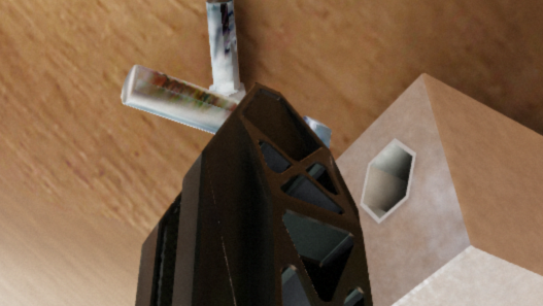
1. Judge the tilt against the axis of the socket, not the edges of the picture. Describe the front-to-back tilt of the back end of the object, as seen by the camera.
Leaning toward the camera

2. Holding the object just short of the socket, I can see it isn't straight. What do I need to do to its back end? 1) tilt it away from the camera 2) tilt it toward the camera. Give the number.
1

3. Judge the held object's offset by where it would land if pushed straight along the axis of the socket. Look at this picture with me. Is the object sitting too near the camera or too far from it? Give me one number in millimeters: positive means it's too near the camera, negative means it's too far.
+1.9 mm

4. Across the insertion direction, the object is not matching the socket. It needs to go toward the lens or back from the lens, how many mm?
Back from the lens, 1.9 mm.

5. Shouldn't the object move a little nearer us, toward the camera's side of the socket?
No

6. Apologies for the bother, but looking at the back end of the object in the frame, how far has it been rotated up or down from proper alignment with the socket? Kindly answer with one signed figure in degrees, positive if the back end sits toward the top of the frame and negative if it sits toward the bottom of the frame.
-4°
